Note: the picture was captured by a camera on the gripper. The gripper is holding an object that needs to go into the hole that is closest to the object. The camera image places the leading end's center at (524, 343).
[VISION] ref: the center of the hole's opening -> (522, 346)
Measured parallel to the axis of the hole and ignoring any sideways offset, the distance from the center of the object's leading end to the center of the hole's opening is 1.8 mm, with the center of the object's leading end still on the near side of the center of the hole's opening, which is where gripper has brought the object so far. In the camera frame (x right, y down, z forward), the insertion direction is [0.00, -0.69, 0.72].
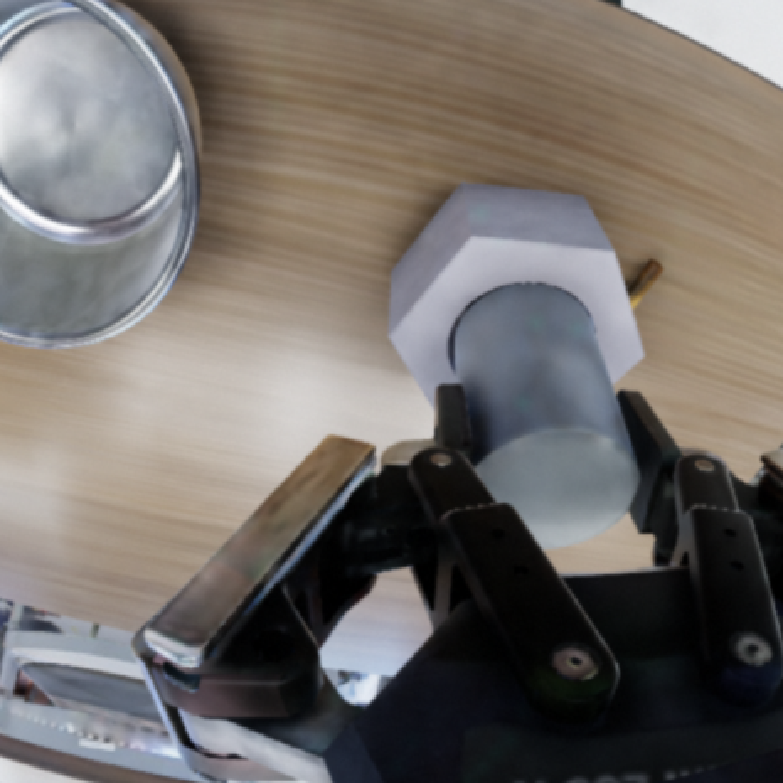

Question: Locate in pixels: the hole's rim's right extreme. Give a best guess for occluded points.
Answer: (595, 330)

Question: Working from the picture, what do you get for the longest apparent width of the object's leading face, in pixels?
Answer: 139 px

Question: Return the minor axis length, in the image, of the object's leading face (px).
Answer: 112 px

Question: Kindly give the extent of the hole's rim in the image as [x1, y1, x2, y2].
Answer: [447, 282, 596, 402]

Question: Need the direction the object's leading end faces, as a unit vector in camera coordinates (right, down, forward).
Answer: [0.03, -0.68, 0.73]

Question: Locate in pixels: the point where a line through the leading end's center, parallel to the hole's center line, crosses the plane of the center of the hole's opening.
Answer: (523, 339)

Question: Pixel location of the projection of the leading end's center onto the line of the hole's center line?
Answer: (523, 350)

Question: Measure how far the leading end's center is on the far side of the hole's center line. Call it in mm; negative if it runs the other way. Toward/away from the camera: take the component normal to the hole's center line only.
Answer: -2.6

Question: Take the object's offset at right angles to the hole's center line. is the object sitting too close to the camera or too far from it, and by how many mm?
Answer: too close to the camera, 2.6 mm

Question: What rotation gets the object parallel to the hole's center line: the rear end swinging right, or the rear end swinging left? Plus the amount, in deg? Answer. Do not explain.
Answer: Right, 1 degree

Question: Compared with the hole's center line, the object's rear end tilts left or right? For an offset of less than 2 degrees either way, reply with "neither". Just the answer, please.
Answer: neither

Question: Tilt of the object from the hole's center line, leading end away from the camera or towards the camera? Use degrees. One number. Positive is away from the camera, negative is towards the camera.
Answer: 1

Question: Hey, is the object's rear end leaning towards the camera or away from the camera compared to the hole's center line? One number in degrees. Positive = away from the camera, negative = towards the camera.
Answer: -1
